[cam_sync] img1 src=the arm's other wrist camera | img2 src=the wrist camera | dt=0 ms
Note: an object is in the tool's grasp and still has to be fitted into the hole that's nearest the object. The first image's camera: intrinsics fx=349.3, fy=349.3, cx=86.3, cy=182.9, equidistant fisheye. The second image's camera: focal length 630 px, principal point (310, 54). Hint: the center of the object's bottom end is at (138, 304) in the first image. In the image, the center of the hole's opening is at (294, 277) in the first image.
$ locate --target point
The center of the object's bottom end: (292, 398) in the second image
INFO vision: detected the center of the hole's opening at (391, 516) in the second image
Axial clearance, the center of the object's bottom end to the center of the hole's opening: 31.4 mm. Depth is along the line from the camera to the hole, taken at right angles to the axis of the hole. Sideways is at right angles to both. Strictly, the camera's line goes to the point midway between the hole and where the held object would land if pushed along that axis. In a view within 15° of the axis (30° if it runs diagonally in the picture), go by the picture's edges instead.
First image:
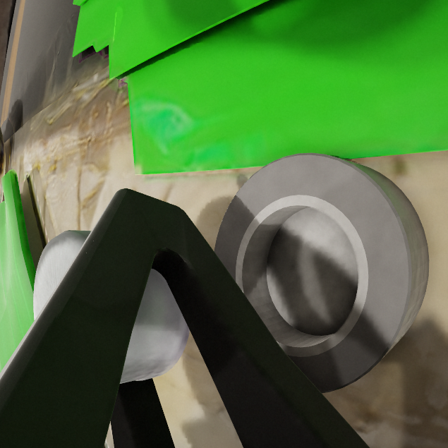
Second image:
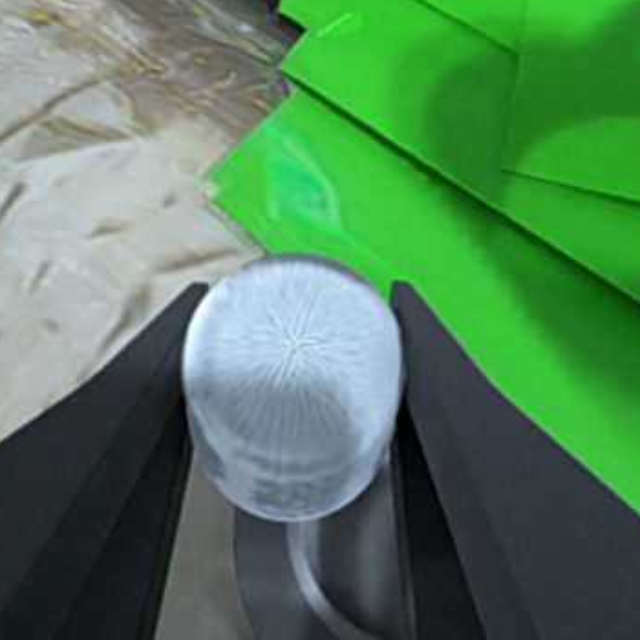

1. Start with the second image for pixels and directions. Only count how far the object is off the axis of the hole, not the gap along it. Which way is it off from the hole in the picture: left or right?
Left
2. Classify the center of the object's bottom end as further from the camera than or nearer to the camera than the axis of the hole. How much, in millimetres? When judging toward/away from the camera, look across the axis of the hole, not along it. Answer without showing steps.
Further, 7 mm
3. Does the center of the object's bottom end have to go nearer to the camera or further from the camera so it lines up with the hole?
Nearer
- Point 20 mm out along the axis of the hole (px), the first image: (238, 290)
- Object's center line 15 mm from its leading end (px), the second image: (294, 354)
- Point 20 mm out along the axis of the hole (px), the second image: (398, 477)
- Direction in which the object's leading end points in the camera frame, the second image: [-0.03, 0.76, 0.65]
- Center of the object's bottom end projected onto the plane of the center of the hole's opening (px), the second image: (300, 469)
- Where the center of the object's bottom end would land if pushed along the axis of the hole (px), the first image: (238, 288)
